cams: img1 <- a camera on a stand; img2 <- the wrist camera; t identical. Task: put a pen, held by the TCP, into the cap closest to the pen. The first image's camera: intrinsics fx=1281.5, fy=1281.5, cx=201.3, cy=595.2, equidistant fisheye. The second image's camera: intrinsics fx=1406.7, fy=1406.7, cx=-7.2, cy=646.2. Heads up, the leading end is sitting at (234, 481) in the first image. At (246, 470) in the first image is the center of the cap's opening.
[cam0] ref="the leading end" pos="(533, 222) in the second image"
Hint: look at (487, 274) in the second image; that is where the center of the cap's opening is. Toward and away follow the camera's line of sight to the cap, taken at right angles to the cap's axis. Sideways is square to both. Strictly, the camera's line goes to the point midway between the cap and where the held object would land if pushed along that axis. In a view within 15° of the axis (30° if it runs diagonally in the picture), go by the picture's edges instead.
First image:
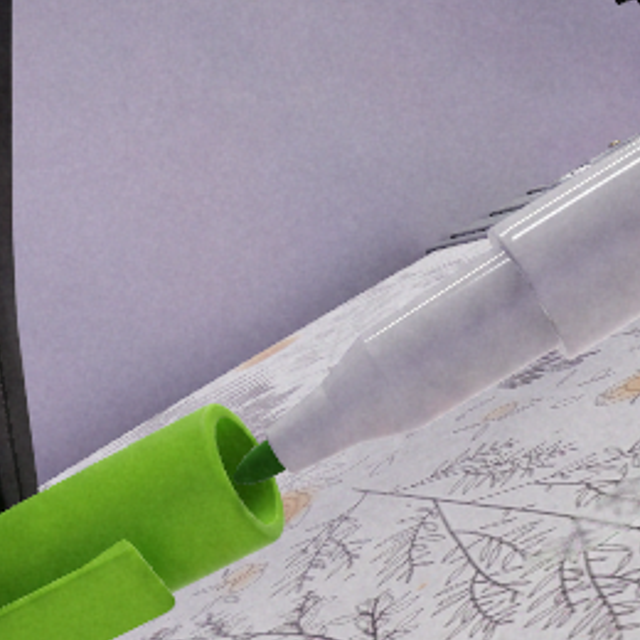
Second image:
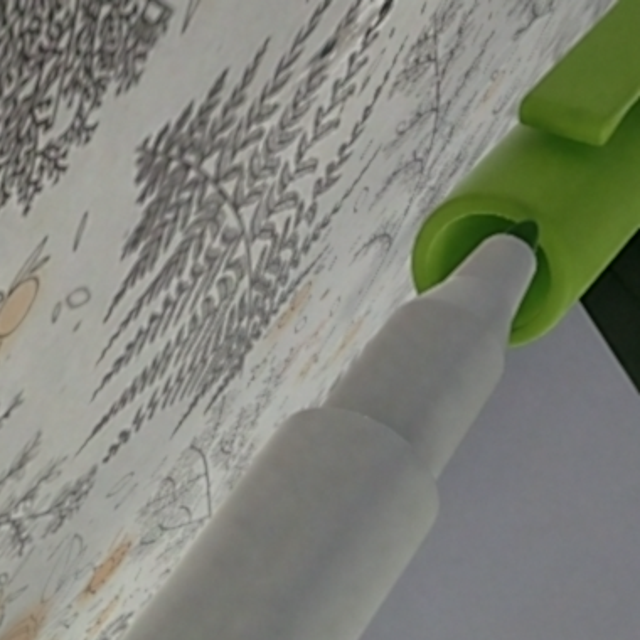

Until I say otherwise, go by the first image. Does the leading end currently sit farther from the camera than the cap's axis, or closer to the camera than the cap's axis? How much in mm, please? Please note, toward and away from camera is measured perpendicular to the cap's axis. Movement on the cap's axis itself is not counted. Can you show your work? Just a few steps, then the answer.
The first image: leading end at (234, 481), cap at (246, 470)
The second image: leading end at (533, 222), cap at (487, 274)
Let g be the gap along the axis, d the offset away from the first image's camera, and s the offset downward in the first image
s ≈ 0.3 mm
In the first image it looks -1.0 mm out along the axis: 0.95 g + 0.31 d = -1.0
In the second image it looks -4.0 mm out along the axis: 0.58 g + 0.82 d - 0.03 s = -4.0
Solving: g = 0.7 mm, d = -5.4 mm
Final answer: closer, 5.4 mm

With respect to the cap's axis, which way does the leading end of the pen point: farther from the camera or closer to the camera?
closer

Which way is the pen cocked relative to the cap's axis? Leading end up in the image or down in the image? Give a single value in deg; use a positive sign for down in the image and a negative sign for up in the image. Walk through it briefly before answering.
Leading end at (234, 481)
20 mm back along its center line: (483, 323)
If it were straight, that would be at (498, 351)
The difference has a component of 32.1 px up in the image
At about 15.28 px/mm, that's 32.1 / 15.28 = 2.1 mm
Its rear end leans asin(2.1 / 20) = 6° that way, so its leading end points down in the image
Final answer: 6
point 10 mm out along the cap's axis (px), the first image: (367, 410)
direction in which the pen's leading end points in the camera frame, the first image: [-0.83, 0.51, 0.23]
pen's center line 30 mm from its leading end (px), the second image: (300, 554)
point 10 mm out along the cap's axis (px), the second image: (420, 347)
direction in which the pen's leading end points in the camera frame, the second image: [0.57, -0.72, 0.38]
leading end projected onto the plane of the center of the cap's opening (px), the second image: (537, 218)
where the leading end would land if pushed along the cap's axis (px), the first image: (226, 485)

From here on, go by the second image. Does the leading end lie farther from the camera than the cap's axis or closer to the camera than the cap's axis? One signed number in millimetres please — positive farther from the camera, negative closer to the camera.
-5.3

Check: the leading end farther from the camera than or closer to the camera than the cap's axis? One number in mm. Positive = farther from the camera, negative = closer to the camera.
-5.3
